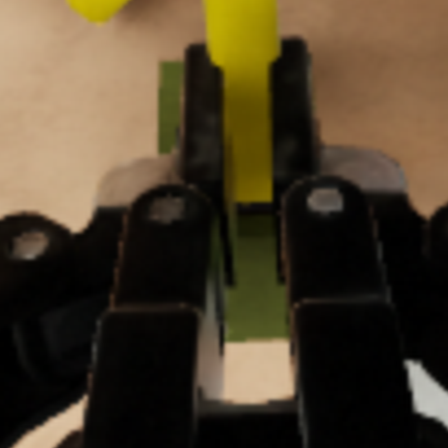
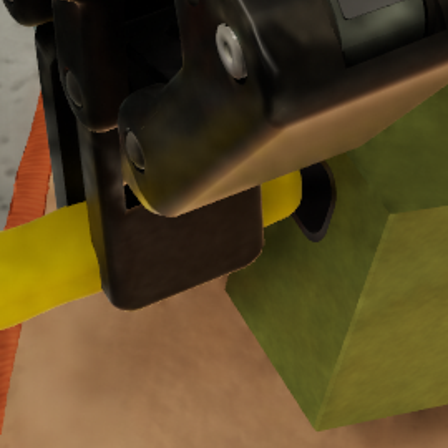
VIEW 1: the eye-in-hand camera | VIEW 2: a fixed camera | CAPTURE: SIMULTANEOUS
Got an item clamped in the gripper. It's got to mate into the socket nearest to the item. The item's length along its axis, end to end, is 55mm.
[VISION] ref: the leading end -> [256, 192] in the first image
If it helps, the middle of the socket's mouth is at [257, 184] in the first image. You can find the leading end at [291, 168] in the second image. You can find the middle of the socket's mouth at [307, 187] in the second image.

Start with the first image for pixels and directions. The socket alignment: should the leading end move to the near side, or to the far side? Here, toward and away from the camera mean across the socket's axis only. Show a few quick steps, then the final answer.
The first image: leading end at [256, 192], socket at [257, 184]
The second image: leading end at [291, 168], socket at [307, 187]
Let g be the gap along the axis, d the offset away from the first image's camera, and s the offset to the right in the first image
s ≈ -0.2 mm
In the first image it looks -1.5 mm out along the axis: 0.53 g + 0.85 d = -1.5
In the second image it looks 1.8 mm out along the axis: 0.87 g + 0.34 d + 0.37 s = 1.8
Solving: g = 3.8 mm, d = -4.1 mm
Answer: Far side
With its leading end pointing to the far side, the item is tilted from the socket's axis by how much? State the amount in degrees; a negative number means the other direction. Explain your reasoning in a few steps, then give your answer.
If it were straight, the item would be seen about 31° from end-on
It's seen about 48° from end-on
Its back end leans 48 - 31 = 17° to the far side, so its leading end points to the near side
Answer: -17
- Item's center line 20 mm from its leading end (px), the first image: [249, 104]
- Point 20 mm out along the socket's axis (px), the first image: [252, 122]
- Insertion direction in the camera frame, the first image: [0.09, 0.55, 0.83]
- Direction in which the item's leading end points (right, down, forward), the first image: [0.10, 0.77, 0.64]
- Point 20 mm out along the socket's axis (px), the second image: [181, 205]
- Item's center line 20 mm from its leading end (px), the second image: [160, 218]
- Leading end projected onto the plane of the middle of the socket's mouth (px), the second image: [314, 165]
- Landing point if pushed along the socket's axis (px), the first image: [257, 203]
